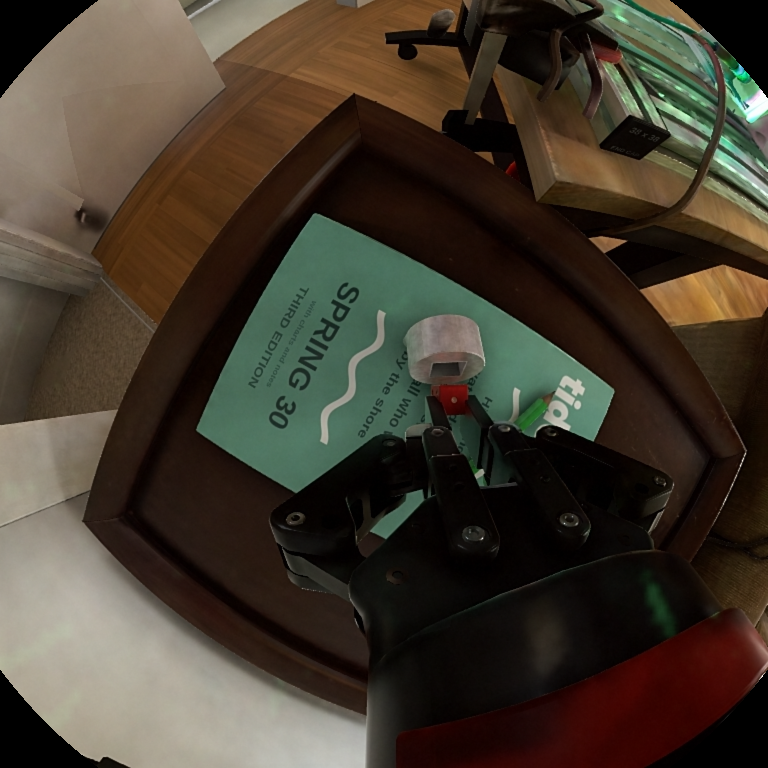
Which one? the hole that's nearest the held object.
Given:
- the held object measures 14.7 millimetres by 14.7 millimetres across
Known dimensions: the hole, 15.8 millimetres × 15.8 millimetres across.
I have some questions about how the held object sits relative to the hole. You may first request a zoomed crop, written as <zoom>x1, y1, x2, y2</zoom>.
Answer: <zoom>380, 330, 480, 430</zoom>
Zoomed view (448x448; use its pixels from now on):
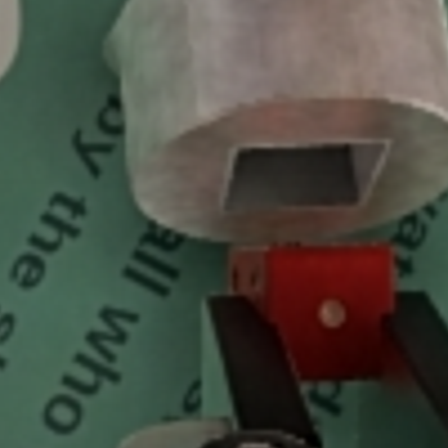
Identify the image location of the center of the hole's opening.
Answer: [302, 177]
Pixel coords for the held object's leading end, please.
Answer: [308, 245]
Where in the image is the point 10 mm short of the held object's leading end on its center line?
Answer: [310, 334]
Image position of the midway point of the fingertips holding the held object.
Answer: [311, 372]
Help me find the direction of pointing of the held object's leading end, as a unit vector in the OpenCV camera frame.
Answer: [-0.03, -1.00, 0.01]
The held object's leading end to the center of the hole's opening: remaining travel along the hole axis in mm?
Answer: 4 mm
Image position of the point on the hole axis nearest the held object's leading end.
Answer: [306, 214]
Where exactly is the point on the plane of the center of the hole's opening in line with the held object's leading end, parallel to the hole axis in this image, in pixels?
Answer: [303, 210]
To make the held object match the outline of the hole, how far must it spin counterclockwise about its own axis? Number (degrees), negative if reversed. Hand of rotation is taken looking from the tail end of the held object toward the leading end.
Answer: 10
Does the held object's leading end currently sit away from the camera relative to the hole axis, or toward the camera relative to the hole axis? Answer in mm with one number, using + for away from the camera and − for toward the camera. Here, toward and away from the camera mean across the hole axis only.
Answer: 9
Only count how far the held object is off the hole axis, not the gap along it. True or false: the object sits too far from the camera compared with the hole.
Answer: True
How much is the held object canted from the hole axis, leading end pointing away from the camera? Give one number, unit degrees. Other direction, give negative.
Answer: -21
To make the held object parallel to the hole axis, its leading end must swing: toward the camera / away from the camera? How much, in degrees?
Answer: Away, 21 deg
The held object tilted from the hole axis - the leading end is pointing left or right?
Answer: Right
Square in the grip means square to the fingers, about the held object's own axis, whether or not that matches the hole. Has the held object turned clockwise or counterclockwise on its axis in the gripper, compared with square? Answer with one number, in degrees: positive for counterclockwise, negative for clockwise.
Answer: -10
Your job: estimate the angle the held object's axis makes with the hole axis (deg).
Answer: 22 deg
